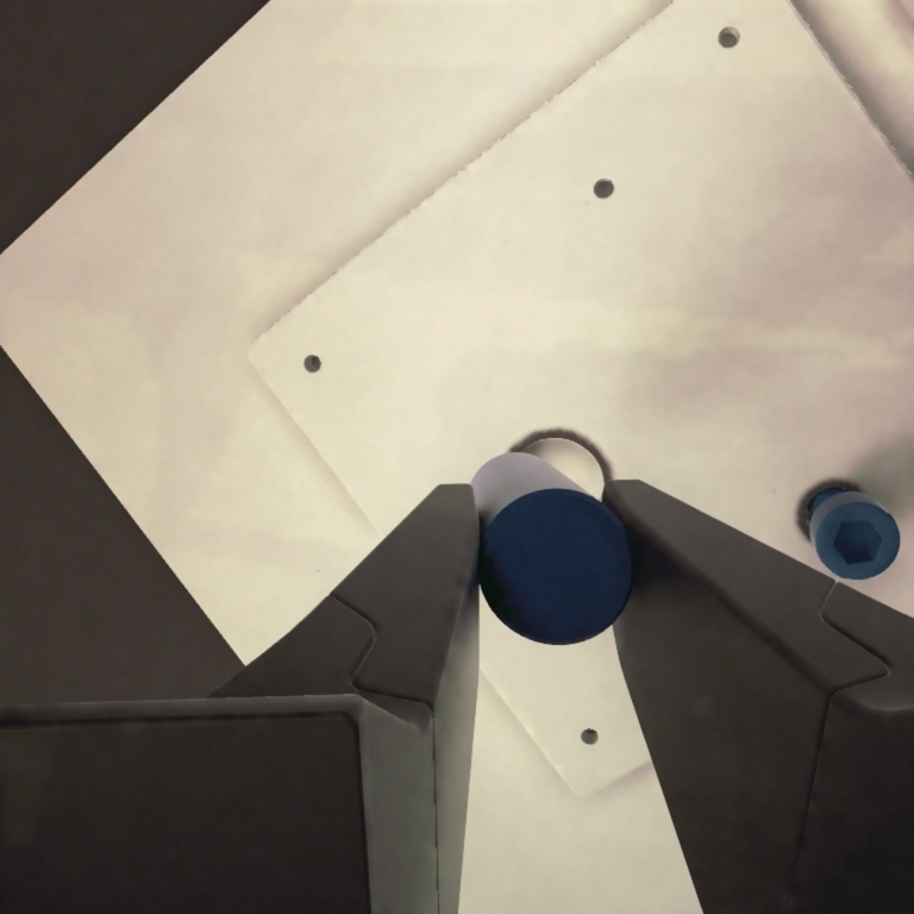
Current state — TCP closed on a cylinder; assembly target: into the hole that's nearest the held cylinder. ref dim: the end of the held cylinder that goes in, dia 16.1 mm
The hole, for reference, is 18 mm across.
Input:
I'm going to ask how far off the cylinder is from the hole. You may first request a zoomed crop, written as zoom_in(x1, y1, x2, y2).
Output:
zoom_in(250, 350, 750, 850)
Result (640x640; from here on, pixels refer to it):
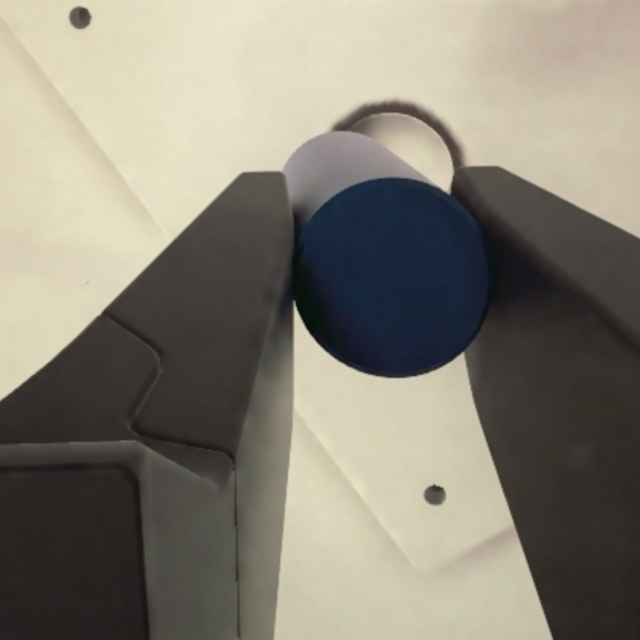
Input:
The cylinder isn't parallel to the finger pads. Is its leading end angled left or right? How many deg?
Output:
1 degree right
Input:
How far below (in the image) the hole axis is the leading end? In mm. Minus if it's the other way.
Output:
-5.1
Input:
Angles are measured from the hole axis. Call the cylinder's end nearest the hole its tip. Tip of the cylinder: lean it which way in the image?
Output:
Right
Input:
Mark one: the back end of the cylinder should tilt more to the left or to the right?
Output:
left
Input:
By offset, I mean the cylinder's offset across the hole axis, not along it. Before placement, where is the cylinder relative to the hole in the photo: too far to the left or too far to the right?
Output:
It's too far to the left.
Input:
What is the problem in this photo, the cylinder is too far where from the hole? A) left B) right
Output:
A
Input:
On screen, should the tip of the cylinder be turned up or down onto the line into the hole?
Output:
up
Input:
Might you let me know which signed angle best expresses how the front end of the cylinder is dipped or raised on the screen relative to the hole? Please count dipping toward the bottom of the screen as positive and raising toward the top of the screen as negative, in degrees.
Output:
+8°
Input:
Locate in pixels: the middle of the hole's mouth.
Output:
(390,174)
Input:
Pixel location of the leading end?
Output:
(342,197)
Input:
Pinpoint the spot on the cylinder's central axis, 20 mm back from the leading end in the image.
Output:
(359,223)
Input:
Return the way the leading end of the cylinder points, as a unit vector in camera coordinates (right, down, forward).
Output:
[-0.02, -0.08, 1.00]
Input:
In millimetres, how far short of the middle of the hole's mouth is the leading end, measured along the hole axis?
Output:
Can't tell exactly from nearly end-on: roughly 19 to 37 mm. A look from the side would settle it.
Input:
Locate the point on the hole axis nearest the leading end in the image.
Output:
(367,240)
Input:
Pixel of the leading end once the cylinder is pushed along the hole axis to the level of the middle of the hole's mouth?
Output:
(370,139)
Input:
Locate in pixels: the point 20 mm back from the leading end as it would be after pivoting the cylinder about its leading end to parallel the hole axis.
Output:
(318,249)
